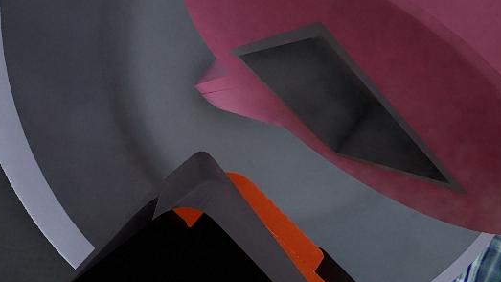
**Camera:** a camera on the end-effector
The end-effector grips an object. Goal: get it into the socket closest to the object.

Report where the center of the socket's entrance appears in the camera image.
x=330, y=111
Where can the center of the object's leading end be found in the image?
x=253, y=209
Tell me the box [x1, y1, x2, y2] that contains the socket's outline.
[238, 35, 451, 184]
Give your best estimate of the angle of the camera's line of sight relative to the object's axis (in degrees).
77°
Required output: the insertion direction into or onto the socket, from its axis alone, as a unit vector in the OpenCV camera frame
[0.63, -0.78, 0.08]
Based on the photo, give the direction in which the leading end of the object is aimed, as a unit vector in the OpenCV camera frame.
[0.58, -0.75, 0.32]
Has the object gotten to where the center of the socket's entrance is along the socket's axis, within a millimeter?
No
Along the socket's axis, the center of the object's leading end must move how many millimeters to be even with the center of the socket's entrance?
23 mm
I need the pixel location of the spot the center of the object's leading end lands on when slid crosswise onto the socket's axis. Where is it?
x=252, y=209
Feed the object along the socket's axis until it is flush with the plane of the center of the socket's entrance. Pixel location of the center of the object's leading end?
x=317, y=128
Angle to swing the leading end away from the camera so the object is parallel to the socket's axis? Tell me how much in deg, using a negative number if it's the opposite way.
-14
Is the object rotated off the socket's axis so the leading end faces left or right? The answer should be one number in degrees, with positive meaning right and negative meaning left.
-2
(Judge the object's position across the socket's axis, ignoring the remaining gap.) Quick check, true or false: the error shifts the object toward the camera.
False
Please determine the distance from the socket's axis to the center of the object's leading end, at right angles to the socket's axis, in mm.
15 mm
